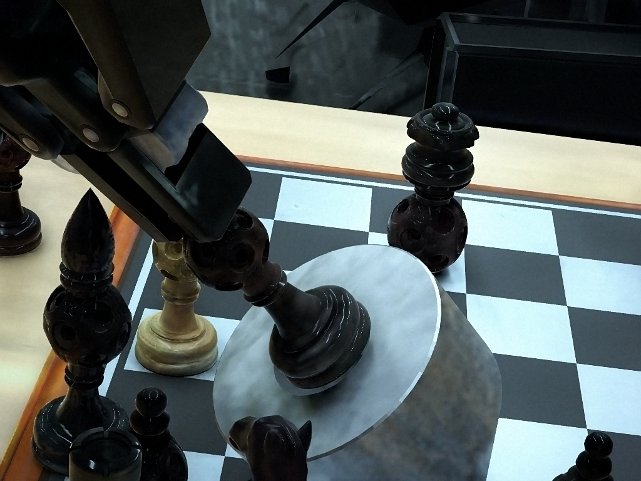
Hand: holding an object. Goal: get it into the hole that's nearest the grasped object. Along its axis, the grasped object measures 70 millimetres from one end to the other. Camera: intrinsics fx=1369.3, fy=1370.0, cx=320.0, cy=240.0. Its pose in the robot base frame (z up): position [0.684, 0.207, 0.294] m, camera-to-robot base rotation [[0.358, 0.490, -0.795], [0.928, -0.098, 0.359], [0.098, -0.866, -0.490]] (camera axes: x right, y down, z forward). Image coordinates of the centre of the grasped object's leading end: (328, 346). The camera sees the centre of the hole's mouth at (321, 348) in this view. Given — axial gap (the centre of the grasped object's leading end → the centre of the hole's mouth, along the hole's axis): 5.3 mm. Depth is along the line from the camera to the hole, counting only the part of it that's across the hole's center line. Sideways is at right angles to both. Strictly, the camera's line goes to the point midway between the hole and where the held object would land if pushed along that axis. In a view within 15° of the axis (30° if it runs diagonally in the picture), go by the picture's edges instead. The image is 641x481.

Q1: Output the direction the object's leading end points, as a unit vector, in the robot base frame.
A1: [0.08, 0.68, -0.73]

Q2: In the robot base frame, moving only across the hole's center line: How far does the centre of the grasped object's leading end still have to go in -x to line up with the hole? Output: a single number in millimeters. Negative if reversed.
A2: 7

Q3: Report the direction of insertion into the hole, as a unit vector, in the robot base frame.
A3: [0.00, 0.63, -0.78]

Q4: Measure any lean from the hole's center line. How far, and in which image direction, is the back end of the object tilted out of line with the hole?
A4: 3° to the left

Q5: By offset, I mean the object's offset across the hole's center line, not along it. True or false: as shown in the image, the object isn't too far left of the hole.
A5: True

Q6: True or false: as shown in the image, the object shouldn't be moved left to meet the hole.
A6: False

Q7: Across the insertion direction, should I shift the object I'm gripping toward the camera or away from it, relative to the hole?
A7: I should shift it away from the camera.

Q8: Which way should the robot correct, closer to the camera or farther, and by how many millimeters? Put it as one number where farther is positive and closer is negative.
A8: +8 mm

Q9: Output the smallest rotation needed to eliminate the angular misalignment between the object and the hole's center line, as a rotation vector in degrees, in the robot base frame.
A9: [-4, 4, 3]

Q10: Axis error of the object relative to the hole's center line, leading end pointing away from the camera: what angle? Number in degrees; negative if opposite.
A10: -5

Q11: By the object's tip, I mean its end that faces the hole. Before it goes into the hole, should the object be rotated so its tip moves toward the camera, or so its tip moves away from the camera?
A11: It should be rotated so its tip moves away from the camera.

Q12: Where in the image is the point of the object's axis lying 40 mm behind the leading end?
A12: (237, 257)

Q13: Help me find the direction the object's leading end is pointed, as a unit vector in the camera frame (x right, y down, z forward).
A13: [0.59, 0.61, 0.54]

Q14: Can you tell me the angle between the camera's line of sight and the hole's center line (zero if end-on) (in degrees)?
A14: 49°

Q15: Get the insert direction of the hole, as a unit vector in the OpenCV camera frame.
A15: [0.51, 0.61, 0.61]

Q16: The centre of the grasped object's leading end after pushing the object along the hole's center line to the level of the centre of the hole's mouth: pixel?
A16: (338, 357)

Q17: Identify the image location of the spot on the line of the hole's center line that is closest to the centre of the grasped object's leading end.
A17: (311, 337)

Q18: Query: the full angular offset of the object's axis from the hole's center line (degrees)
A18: 6°
